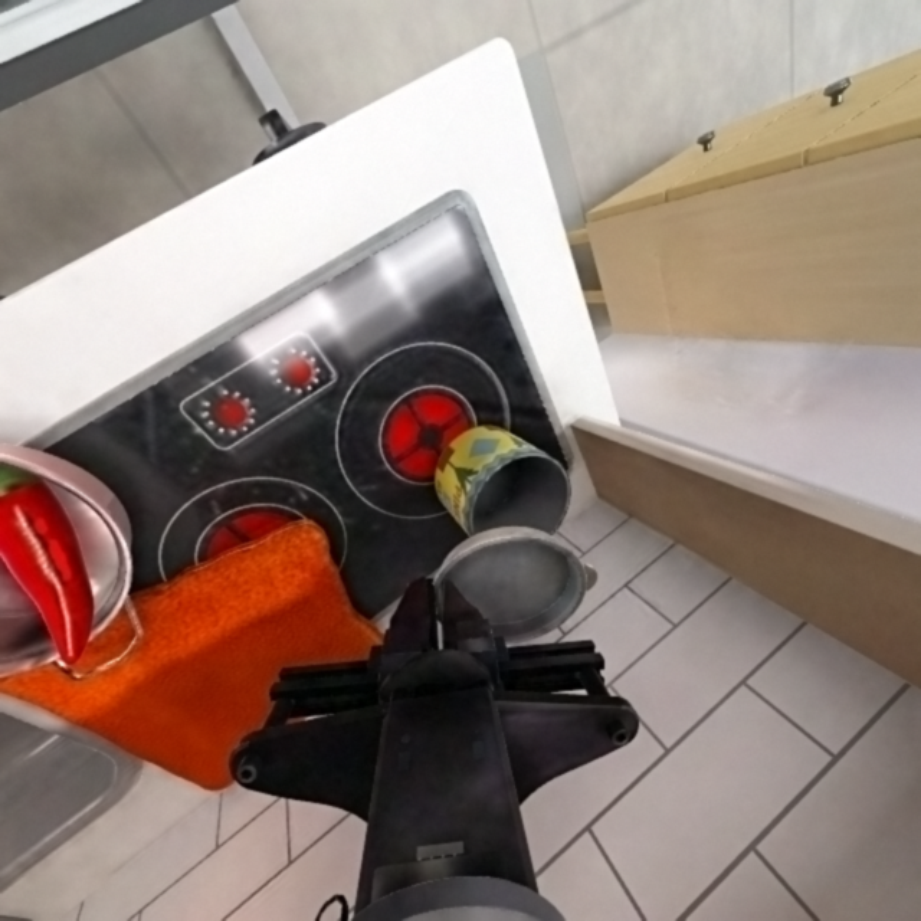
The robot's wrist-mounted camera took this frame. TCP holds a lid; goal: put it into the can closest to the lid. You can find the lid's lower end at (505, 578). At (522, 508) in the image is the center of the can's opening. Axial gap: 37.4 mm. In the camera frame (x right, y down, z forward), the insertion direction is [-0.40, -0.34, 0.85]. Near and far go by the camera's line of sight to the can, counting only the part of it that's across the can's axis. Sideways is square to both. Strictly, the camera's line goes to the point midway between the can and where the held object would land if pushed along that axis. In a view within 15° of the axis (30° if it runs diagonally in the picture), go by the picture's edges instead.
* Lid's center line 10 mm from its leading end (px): (509, 596)
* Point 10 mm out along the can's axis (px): (532, 516)
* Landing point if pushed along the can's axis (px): (469, 534)
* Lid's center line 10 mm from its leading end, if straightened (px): (517, 592)
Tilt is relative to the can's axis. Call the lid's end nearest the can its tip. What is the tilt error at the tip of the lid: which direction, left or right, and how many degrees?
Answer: Right, 20°
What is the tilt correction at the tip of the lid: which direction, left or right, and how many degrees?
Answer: Left, 20°
